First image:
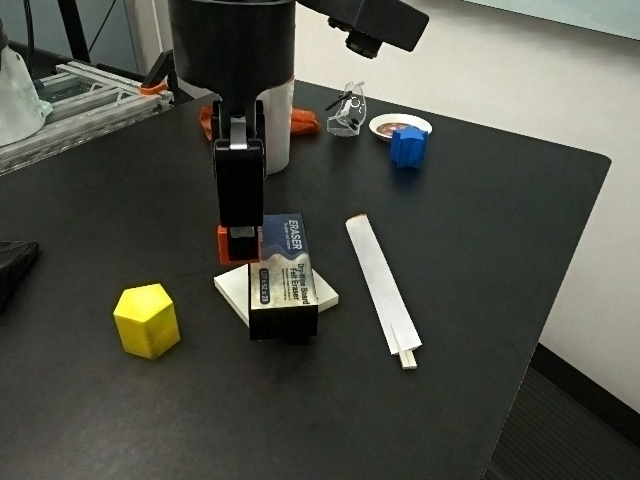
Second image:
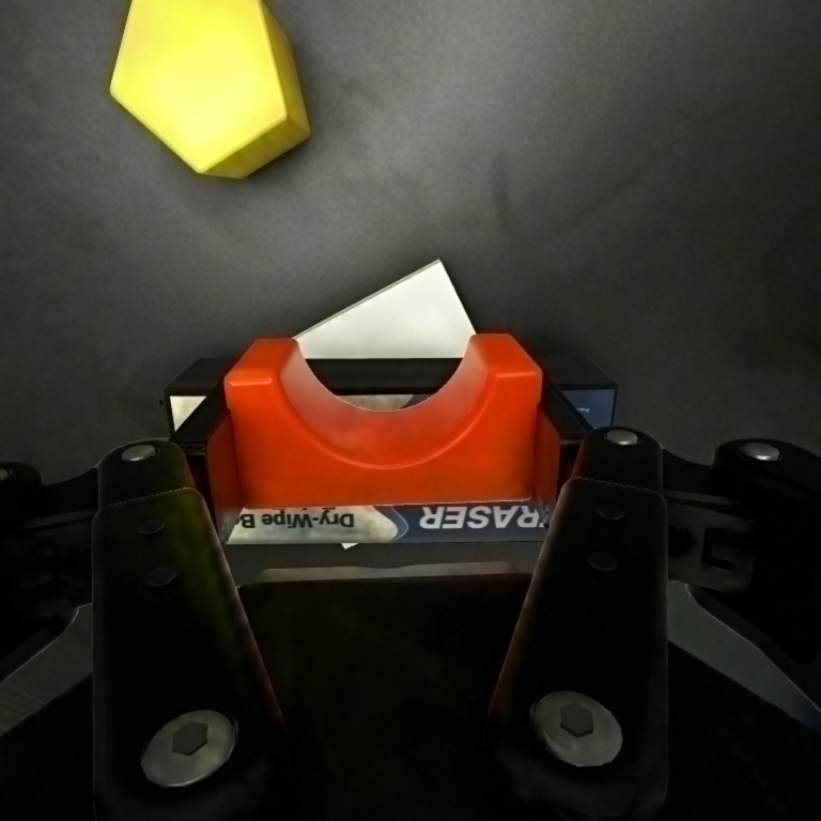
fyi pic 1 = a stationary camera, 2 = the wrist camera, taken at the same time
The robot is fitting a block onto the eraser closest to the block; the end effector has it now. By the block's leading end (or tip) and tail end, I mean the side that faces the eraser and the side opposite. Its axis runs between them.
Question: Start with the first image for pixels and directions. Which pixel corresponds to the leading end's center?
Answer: (240, 241)

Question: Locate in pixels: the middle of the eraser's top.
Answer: (278, 256)

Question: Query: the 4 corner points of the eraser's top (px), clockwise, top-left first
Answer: (246, 215), (302, 212), (319, 308), (248, 313)

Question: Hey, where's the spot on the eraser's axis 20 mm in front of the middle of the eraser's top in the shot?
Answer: (278, 236)

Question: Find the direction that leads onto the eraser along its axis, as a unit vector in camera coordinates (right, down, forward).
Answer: [-0.02, 0.81, 0.59]

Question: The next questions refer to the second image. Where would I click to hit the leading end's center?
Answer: (385, 393)

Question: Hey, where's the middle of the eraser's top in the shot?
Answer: (390, 470)

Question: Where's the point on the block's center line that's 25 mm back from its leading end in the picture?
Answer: (386, 434)

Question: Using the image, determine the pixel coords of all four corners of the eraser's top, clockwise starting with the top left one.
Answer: (157, 388), (618, 386), (596, 542), (183, 547)

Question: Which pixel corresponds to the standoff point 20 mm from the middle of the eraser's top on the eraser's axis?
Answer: (390, 505)

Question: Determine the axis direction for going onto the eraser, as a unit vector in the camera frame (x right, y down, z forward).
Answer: [-0.03, -0.35, 0.94]

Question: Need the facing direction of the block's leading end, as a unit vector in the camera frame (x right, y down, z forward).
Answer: [-0.05, -0.36, 0.93]

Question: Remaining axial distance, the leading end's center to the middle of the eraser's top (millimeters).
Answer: 18 mm

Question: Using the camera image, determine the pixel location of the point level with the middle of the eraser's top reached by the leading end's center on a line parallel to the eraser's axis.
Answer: (386, 372)

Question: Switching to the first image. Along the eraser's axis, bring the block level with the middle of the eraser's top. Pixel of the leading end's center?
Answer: (241, 259)

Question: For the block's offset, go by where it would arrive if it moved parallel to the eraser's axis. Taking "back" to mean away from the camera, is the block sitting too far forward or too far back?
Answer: too far forward

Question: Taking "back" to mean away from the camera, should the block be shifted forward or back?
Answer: back

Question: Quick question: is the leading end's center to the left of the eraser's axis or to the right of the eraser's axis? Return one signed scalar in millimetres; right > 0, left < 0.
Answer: -30

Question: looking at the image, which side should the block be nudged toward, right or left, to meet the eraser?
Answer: right

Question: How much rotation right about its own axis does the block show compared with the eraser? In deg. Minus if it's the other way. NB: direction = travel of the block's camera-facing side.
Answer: 1

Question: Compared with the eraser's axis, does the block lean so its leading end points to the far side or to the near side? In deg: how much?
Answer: near side, 1°

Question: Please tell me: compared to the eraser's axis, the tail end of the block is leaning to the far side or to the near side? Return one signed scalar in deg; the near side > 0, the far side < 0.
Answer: -1

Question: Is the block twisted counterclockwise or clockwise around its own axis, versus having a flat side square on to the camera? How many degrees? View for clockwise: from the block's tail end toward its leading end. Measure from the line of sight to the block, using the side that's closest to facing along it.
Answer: clockwise, 1°
